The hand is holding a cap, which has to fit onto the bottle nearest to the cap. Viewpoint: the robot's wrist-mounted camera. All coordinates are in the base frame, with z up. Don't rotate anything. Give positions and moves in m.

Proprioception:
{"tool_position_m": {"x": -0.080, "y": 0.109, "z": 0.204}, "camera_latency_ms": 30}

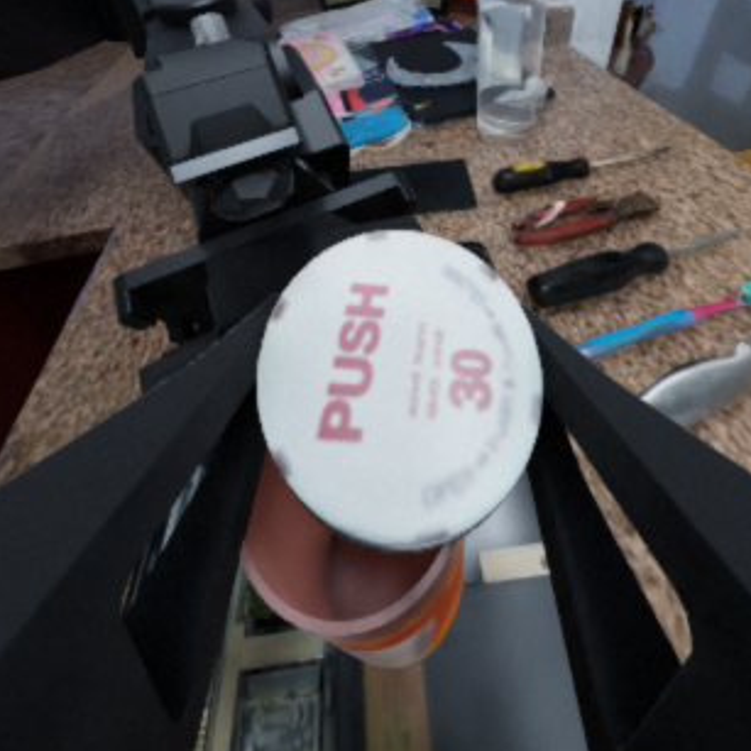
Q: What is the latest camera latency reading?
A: 30 ms

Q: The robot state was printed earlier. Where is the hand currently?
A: {"x": -0.080, "y": 0.109, "z": 0.204}
